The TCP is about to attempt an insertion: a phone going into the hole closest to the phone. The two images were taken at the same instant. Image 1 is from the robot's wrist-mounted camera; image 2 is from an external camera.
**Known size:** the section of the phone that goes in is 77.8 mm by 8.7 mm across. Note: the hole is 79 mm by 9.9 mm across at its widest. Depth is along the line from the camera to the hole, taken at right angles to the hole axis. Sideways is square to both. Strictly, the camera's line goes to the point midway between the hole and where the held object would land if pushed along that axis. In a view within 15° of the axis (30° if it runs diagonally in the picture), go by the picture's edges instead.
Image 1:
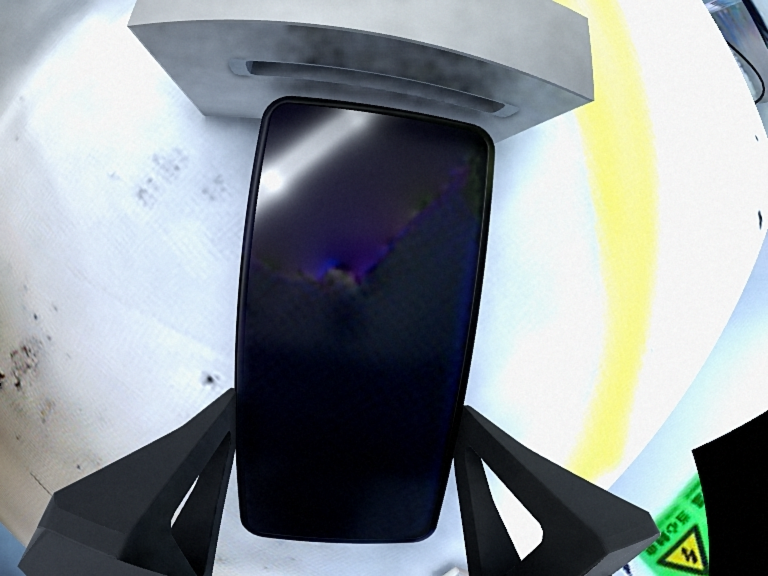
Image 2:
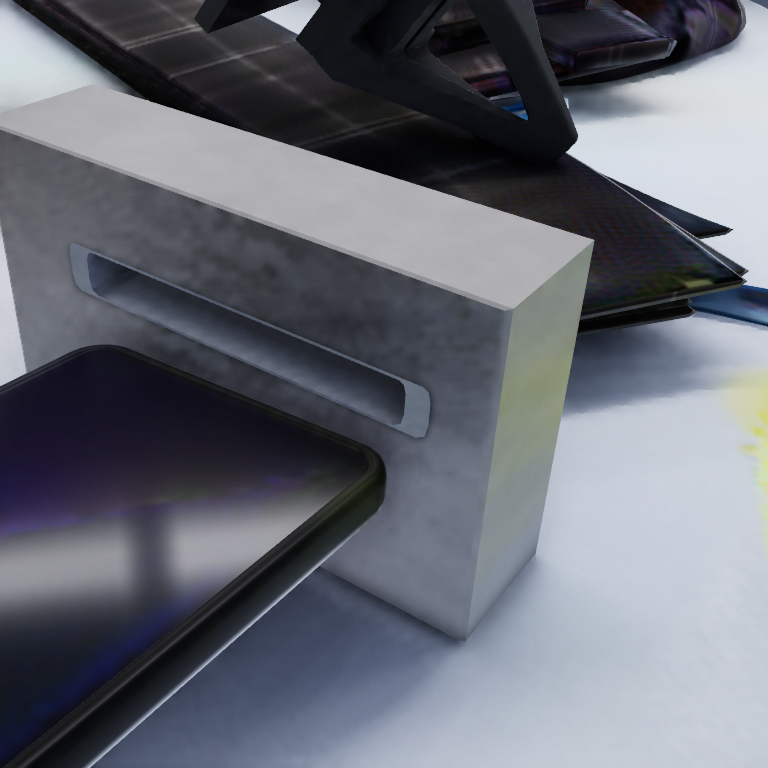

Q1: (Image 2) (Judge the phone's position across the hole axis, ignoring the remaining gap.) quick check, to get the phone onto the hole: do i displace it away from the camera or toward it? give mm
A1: toward the camera, 6.5 mm
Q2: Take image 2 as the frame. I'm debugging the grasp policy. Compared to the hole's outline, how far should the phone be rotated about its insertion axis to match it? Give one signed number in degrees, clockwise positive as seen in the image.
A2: 3.5°
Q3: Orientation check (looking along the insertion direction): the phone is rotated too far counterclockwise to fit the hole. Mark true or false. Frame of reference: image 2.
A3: True
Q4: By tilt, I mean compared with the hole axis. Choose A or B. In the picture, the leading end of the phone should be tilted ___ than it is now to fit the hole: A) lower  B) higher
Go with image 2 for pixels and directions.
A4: B
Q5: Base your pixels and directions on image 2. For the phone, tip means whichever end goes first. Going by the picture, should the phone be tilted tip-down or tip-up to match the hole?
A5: tip-up
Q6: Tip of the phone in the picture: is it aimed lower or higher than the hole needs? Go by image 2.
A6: lower
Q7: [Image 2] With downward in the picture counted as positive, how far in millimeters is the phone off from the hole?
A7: +12.9 mm
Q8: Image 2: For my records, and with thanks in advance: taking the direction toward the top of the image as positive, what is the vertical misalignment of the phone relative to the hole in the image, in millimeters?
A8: -12.9 mm
